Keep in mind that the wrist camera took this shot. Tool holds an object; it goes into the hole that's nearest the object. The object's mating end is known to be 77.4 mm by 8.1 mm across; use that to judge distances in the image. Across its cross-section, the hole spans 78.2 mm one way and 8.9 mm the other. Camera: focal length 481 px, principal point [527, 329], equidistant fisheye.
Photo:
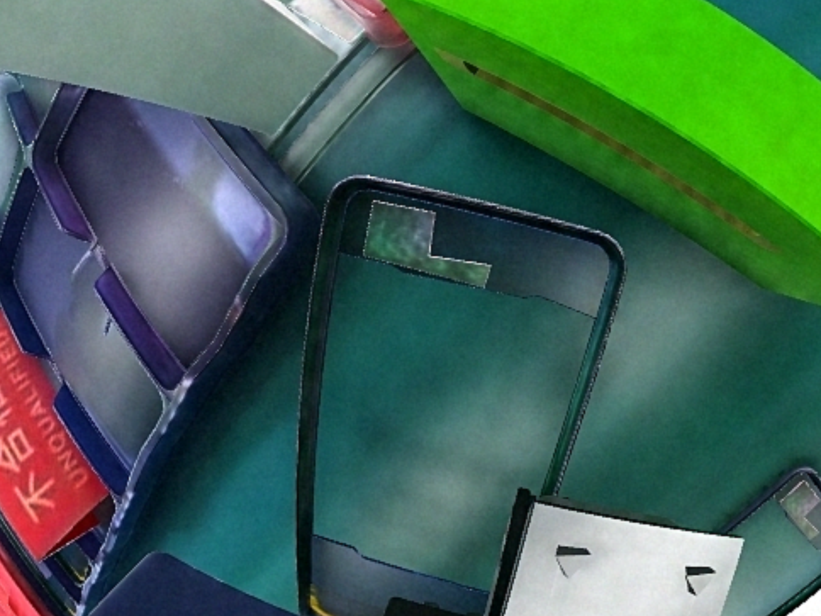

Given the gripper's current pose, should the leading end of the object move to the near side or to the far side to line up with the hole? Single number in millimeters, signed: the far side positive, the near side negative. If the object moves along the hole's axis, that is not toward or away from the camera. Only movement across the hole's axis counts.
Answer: -10

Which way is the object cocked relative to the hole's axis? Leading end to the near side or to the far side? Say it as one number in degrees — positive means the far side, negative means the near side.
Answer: -1

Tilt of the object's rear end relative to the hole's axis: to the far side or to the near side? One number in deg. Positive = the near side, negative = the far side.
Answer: -1

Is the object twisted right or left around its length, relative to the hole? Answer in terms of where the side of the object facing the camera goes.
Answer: Right

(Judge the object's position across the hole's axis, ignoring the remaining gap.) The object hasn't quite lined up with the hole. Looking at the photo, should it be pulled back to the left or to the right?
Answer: It should be pulled back to the right.
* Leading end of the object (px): [480, 199]
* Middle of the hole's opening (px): [613, 144]
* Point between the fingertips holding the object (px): [538, 514]
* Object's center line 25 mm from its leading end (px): [457, 297]
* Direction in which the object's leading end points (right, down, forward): [0.24, -0.94, -0.24]
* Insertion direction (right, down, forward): [0.50, -0.85, -0.19]
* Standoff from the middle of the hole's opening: 26 mm
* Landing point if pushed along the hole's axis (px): [534, 108]
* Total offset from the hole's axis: 22 mm
